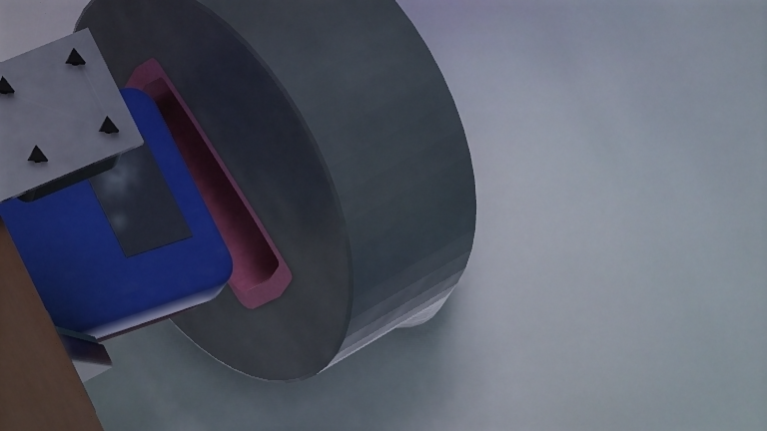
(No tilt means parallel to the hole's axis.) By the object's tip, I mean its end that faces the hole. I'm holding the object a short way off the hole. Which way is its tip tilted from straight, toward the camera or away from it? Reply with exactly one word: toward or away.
away
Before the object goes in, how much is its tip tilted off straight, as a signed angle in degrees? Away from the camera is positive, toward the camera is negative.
+6°
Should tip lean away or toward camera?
toward
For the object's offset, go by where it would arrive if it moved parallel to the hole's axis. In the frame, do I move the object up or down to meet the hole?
down
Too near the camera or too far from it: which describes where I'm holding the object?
Too near the camera.
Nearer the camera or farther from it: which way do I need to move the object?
Farther from it.
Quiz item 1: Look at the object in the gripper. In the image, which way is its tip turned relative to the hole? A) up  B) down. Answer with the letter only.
B
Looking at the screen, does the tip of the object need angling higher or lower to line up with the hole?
Higher
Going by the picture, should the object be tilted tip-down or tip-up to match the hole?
tip-up
